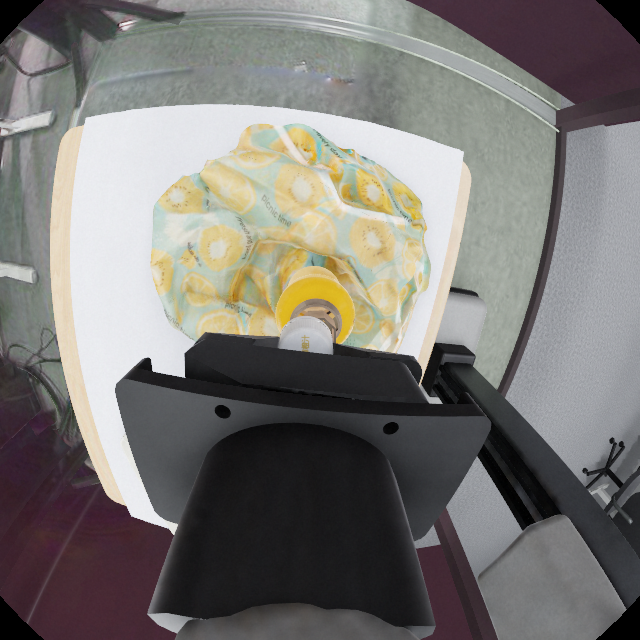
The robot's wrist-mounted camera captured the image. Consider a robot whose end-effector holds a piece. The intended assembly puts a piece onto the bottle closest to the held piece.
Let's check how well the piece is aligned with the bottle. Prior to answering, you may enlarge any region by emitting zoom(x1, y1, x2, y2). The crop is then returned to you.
zoom(270, 280, 380, 390)
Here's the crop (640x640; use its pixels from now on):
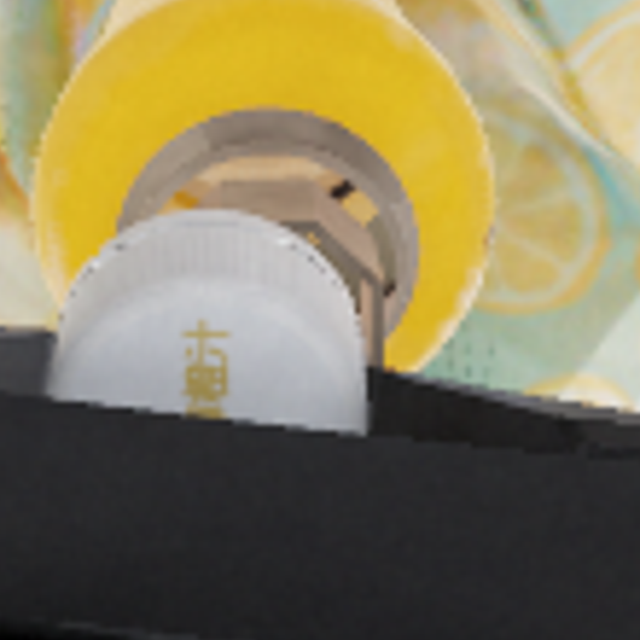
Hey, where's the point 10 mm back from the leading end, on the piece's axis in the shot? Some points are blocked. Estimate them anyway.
(206, 394)
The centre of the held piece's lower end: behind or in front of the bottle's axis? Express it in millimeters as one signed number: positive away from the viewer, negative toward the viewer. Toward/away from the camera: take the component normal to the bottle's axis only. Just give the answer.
-0.6
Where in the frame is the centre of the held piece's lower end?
(208, 352)
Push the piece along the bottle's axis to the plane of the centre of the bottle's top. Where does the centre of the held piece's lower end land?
(208, 325)
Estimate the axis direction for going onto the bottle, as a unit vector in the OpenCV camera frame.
[-0.03, -0.32, 0.95]
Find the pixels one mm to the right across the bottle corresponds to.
9.4
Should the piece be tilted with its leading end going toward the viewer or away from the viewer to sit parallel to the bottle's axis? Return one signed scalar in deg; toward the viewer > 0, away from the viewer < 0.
-1
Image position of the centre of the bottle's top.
(271, 330)
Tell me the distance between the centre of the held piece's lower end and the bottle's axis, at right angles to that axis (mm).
6.6 mm
